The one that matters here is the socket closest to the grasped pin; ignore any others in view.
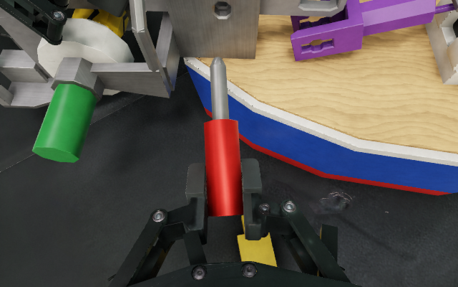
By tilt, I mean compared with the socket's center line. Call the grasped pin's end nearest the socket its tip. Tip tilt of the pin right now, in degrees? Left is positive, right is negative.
+8°
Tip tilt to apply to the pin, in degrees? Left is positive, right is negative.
-8°
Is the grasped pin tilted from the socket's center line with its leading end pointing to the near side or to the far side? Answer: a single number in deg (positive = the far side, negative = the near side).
-13
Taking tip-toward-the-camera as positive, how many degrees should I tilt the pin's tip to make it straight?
-13 degrees
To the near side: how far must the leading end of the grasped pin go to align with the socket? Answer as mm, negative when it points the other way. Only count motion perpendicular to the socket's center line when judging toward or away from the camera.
2
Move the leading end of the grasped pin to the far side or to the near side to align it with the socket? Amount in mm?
near side, 2 mm
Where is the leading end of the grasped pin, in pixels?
(217, 58)
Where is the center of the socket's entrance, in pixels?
(222, 10)
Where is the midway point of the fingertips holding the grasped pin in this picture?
(224, 175)
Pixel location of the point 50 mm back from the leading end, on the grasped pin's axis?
(223, 157)
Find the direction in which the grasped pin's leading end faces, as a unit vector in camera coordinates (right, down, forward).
[-0.06, -0.98, 0.17]
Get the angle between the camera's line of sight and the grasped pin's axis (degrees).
63°
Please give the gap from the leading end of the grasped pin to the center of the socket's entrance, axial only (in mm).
31 mm
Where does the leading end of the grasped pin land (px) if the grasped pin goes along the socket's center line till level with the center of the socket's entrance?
(222, 13)
